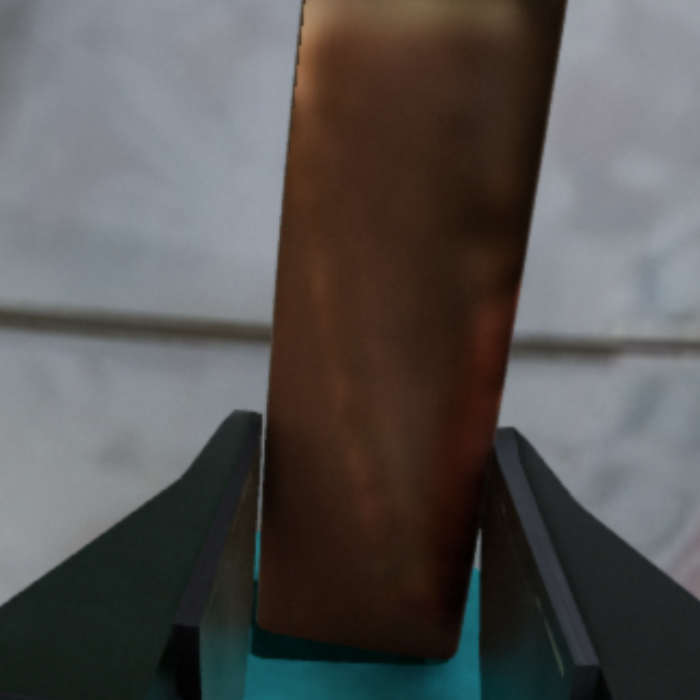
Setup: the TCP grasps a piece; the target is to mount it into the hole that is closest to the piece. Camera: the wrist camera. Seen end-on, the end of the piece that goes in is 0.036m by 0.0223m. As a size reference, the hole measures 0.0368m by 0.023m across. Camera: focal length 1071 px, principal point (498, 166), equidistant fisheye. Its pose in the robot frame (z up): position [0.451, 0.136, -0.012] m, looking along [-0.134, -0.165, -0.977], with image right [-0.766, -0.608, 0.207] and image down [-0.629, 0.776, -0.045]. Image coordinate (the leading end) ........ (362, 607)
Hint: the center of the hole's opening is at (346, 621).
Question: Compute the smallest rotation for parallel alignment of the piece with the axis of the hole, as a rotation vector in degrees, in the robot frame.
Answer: [1, 1, 0]
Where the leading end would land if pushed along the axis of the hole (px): (361, 620)
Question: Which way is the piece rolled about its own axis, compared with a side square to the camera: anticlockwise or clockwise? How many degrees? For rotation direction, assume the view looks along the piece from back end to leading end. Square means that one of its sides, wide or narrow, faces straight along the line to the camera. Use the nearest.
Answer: Clockwise, 4°
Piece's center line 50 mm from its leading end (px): (389, 371)
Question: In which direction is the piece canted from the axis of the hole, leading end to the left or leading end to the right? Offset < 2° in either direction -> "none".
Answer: none
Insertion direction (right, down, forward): [-0.14, 0.95, 0.27]
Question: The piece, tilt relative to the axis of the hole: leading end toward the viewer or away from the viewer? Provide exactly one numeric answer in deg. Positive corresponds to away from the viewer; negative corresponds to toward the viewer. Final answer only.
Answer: 1
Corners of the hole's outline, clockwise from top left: (248, 576), (439, 586), (453, 665), (243, 657)
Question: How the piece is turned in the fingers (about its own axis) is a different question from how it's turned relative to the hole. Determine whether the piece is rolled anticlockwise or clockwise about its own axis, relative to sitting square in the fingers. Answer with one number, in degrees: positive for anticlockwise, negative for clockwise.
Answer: -7
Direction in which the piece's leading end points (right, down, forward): [-0.14, 0.95, 0.29]
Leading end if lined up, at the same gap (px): (347, 607)
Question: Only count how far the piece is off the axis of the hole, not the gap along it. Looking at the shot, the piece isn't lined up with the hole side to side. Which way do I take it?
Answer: Left
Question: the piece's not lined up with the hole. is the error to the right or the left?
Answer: to the right
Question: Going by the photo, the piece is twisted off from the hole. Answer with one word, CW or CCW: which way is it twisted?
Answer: CW
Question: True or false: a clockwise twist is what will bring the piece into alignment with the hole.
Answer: False
